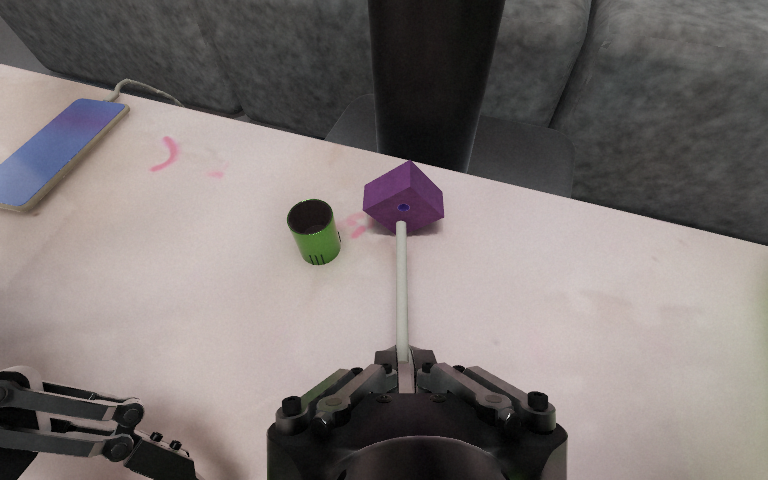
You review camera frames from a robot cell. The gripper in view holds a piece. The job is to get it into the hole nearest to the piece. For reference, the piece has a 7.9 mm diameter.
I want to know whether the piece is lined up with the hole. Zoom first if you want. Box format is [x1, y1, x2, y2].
[350, 170, 450, 270]
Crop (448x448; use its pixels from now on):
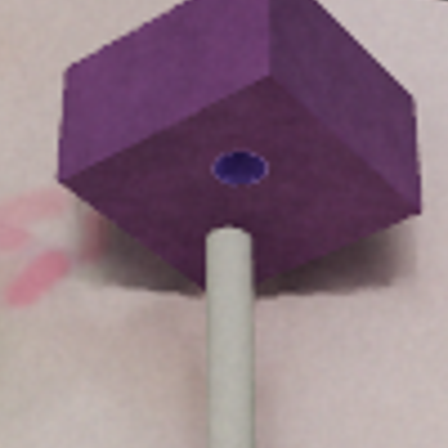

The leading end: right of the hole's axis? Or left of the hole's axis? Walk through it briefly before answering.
Leading end at (229, 239), hole at (240, 168)
Gap along the axis ≈ 12.9 mm
Pushed straight in, it lands at (229, 180)
Its miss has a component of 10.6 px left
Scale that way ≈ 5.72 px/mm
Offset = 10.6 / 5.72 = 1.9 mm
Final answer: left

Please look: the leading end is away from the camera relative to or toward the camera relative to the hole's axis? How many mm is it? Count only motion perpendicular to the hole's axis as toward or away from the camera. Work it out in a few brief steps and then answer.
Leading end at (229, 239), hole at (240, 168)
Gap along the axis ≈ 12.9 mm
Pushed straight in, it lands at (229, 180)
Its miss has a component of 11.6 px away from the camera
Scale that way ≈ 3.6 px/mm
Offset = 11.6 / 3.6 = 3.2 mm
Final answer: away, 3.2 mm
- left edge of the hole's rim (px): (214, 168)
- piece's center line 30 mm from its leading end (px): (230, 391)
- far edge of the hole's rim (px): (239, 184)
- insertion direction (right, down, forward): [0.03, -0.83, 0.56]
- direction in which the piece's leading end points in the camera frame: [0.02, -0.84, 0.54]
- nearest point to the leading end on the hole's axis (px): (239, 228)
